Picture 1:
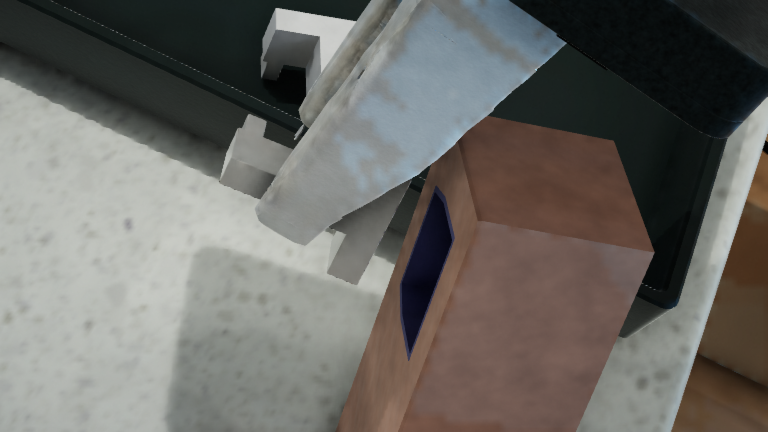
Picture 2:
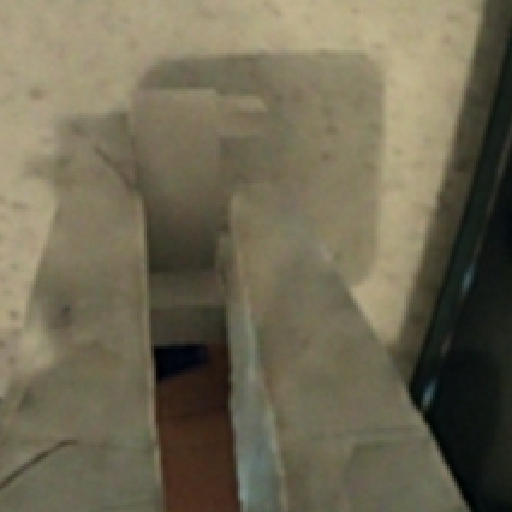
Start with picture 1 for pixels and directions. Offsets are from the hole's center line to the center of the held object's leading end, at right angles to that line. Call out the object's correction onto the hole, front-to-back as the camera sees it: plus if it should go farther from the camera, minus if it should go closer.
-5.9 mm
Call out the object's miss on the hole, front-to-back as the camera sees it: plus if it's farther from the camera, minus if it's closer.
+5.9 mm
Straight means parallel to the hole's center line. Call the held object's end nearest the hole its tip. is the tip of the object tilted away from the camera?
no
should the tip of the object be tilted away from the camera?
yes
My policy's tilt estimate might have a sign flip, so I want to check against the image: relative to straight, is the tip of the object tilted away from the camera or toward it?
The tip is tilted toward the camera.
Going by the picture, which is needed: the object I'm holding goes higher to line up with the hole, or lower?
lower
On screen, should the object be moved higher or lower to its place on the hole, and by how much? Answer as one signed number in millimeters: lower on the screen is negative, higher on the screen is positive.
-8.9 mm
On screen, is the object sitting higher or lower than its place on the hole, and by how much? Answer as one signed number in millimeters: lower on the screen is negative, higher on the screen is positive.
+8.9 mm
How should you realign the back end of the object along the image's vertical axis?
Tilt it down
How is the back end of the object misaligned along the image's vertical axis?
Tilted up
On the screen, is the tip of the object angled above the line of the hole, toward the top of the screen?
No
